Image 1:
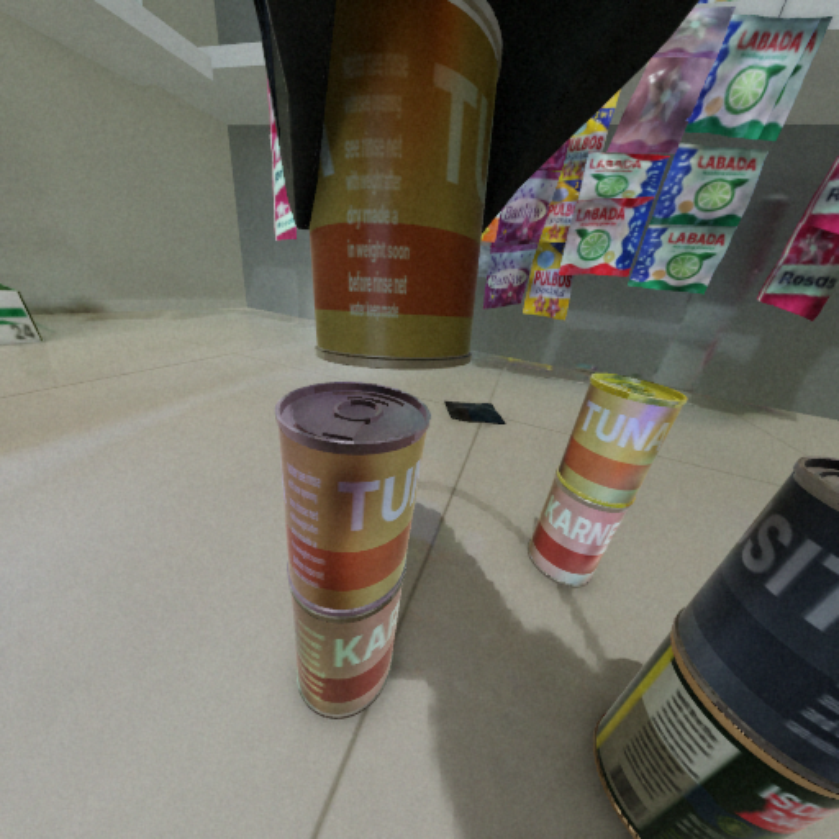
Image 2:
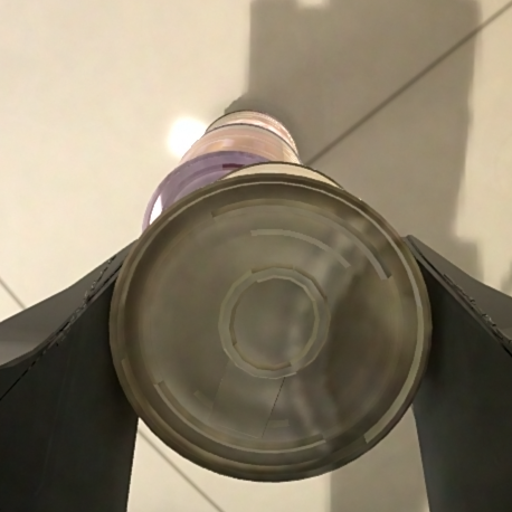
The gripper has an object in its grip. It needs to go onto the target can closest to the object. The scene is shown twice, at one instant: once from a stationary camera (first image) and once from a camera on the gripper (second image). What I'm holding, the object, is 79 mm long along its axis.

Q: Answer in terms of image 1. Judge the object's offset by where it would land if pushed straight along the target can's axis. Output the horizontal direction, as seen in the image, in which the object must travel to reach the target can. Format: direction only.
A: left

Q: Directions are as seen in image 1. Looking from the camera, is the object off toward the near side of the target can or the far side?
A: Far side

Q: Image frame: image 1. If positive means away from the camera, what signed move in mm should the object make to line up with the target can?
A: -5.1 mm

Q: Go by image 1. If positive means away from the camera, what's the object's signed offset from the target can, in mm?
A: +5.1 mm

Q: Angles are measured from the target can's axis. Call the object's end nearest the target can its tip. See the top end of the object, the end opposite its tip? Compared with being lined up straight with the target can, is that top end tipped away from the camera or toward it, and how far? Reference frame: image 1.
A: Away from the camera, 6 degrees.

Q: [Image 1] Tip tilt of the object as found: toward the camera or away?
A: As found, the tip is tilted 6° toward the camera.

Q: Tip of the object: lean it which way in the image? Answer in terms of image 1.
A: Left

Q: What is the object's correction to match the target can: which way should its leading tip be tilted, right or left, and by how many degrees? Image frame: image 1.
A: Left, 4 degrees
